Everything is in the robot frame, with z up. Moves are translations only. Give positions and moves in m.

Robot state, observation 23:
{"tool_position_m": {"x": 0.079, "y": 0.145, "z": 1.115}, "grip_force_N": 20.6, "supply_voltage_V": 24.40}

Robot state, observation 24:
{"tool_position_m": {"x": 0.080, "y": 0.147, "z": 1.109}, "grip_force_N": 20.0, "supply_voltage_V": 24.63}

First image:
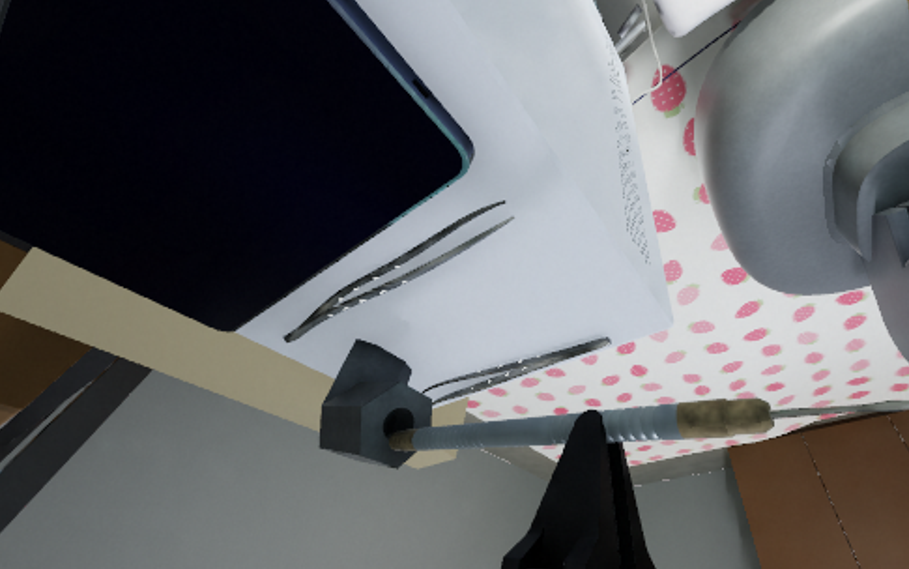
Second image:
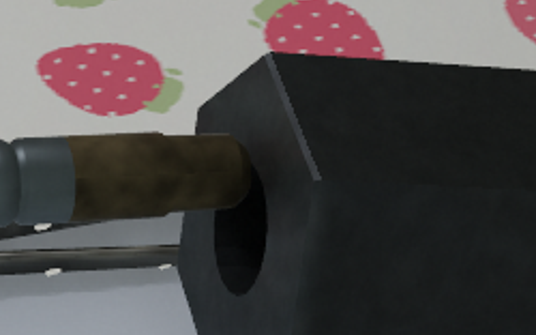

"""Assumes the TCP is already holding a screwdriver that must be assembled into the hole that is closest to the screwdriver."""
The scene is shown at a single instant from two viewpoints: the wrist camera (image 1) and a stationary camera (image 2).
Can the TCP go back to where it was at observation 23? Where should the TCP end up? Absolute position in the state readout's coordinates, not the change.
{"x": 0.079, "y": 0.145, "z": 1.115}

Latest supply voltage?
24.63 V
